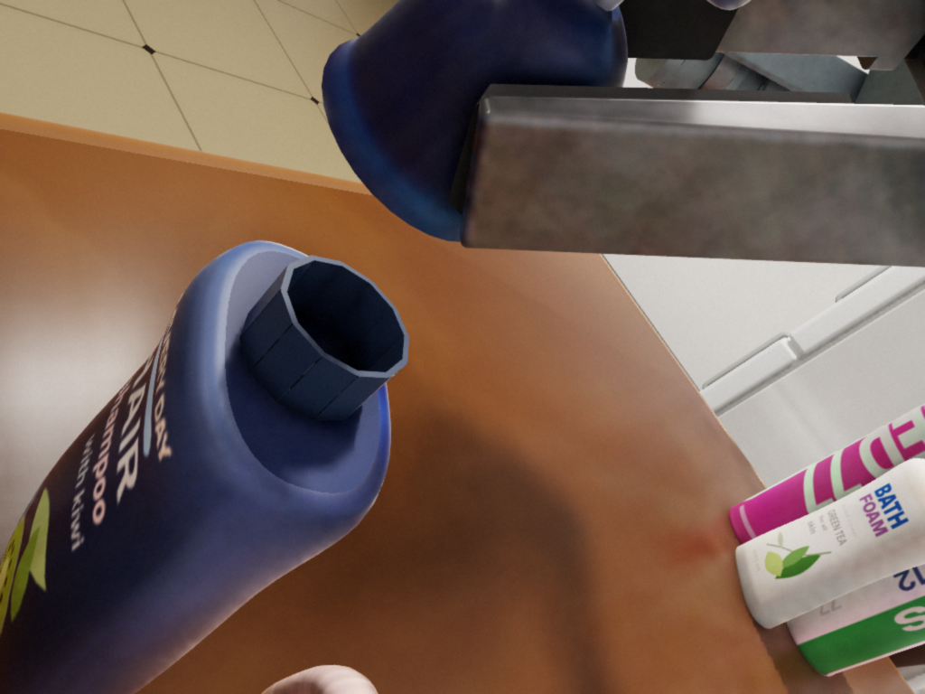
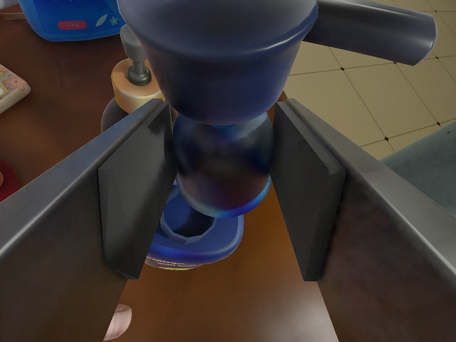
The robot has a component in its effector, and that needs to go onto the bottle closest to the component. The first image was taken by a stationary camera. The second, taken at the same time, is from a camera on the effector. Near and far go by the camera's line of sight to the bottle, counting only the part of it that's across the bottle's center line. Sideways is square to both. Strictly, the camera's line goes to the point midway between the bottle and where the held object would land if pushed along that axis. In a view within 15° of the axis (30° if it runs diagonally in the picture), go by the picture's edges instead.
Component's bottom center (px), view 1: (422, 138)
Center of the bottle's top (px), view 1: (349, 314)
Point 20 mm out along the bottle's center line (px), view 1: (406, 253)
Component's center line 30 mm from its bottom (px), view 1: (544, 28)
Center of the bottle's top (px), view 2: (190, 210)
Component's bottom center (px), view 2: (223, 170)
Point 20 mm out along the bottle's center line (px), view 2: (195, 199)
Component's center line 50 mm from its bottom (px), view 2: (222, 83)
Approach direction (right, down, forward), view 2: [-0.27, 0.39, 0.88]
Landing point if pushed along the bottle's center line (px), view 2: (207, 196)
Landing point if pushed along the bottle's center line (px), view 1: (309, 271)
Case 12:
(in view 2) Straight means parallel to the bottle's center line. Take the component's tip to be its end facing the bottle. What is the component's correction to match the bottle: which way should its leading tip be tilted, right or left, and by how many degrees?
Left, 14 degrees
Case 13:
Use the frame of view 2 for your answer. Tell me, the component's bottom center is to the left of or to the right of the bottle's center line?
Right
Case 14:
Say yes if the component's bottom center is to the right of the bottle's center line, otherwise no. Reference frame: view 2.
Yes
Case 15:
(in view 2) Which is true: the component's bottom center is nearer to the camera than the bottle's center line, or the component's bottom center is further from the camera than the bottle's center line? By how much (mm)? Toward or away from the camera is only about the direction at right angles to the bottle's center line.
Further, 11.5 mm
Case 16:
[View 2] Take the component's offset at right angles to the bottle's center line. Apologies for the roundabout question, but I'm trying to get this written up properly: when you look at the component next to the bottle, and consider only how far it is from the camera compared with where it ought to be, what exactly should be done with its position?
Move it closer to the camera
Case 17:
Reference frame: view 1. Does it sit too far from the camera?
Yes.
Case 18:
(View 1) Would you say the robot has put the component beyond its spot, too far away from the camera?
Yes
